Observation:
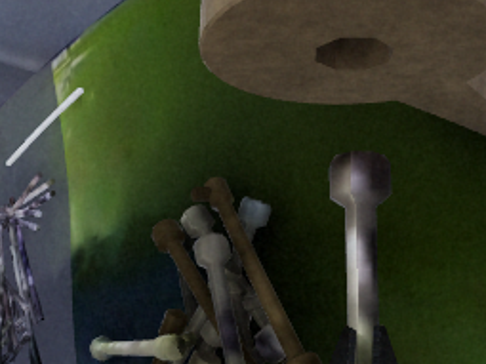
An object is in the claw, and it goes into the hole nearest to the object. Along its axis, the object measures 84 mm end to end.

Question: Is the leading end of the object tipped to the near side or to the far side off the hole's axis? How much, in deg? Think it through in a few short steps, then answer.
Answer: If it were straight, the object would be seen about 76° from end-on
It's seen about 75° from end-on
Its rear end leans 76 - 75 = 1° to the near side, so its leading end points to the far side
Answer: far side, 1°
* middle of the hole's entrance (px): [353, 54]
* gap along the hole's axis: 20.2 mm
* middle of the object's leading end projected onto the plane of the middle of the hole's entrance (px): [354, 55]
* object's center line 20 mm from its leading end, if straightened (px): [364, 270]
